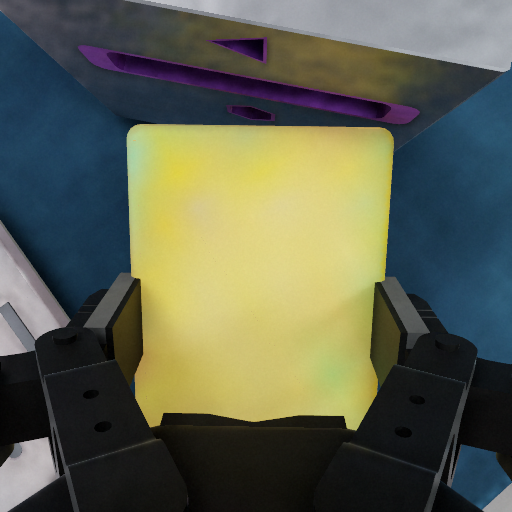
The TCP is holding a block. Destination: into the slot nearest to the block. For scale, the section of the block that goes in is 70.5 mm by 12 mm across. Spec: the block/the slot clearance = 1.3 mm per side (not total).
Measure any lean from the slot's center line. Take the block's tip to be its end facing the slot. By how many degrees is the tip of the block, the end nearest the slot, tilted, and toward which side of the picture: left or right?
10° to the left
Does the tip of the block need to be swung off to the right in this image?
Yes.
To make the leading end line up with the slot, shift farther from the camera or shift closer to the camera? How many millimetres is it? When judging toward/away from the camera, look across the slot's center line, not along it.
closer, 4 mm
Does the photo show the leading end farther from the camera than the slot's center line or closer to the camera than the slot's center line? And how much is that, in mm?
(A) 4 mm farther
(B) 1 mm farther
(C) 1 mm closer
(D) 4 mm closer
A
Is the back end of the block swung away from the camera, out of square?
Yes
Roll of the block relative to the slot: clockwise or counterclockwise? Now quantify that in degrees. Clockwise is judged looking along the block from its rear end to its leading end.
clockwise, 1°
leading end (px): (260, 125)
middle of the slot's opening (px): (249, 86)
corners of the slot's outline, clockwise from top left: (102, 50), (394, 105), (381, 119), (118, 70)
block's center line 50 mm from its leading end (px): (257, 303)
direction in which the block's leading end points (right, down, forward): [0.02, -0.97, -0.23]
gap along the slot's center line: 8 mm
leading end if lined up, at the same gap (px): (243, 118)
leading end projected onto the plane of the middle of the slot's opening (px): (266, 94)
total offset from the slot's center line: 6 mm
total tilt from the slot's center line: 15°
